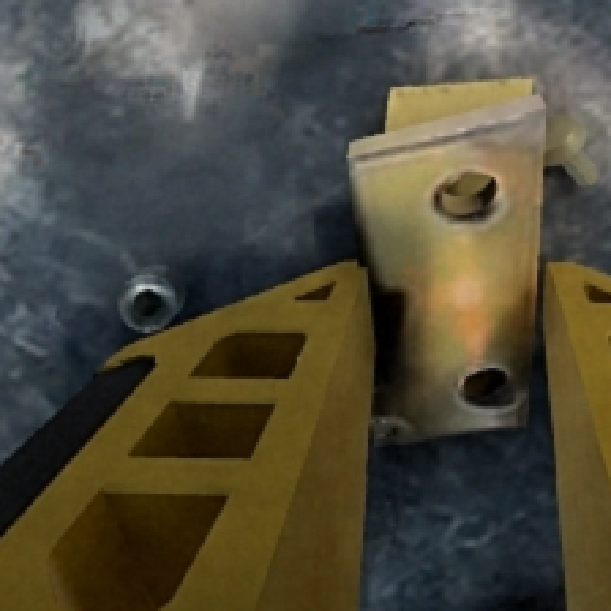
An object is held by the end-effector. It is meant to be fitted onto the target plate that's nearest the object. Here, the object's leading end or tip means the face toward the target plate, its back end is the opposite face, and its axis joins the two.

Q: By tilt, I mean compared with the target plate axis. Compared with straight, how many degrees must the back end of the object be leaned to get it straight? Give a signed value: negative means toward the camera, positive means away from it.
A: -24°
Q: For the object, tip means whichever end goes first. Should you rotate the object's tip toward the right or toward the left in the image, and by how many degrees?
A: Toward the left, 5°
